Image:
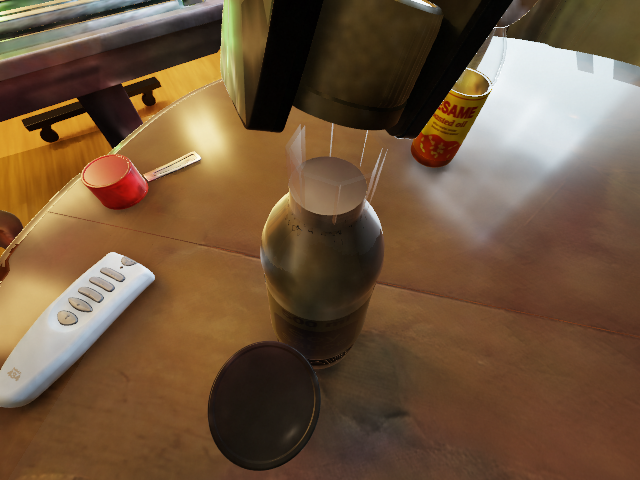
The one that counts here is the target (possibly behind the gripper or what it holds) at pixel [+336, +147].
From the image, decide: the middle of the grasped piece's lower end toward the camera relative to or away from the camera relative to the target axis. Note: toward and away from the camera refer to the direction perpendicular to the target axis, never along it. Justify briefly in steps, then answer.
Leading end at [332, 91], target at [336, 147]
Gap along the axis ≈ 15.0 mm
Pushed straight on, it lands at [328, 143]
Its miss has a component of 2.6 px away from the camera
Scale that way ≈ 2.47 px/mm
Offset = 2.6 / 2.47 = 1.1 mm
Answer: away
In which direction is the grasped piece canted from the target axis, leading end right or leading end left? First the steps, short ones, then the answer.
Leading end at [332, 91]
10 mm back along its center line: [347, 41]
If it were straight, that would be at [336, 42]
The difference has a component of 11.2 px right
At about 4.92 px/mm, that's 11.2 / 4.92 = 2.3 mm
Its top leans asin(2.3 / 10) = 13° that way, so its leading end points left
Answer: left
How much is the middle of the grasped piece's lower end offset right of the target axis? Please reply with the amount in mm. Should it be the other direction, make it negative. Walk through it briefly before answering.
Leading end at [332, 91], target at [336, 147]
Gap along the axis ≈ 15.0 mm
Pushed straight on, it lands at [328, 143]
Its miss has a component of 8.4 px left
Scale that way ≈ 3.64 px/mm
Offset = 8.4 / 3.64 = 2.3 mm
Answer: -2.3
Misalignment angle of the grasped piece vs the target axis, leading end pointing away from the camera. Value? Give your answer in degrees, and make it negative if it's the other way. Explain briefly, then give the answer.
If it were straight, the grasped piece would be seen about 59° from end-on
It's seen about 72° from end-on
Its top leans 72 - 59 = 13° away from the camera, so its leading end points toward the camera
Answer: -13
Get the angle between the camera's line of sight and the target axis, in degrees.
50°
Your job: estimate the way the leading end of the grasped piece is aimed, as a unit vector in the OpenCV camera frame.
[-0.28, 0.65, 0.70]
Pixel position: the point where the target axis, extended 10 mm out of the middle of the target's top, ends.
[340, 114]
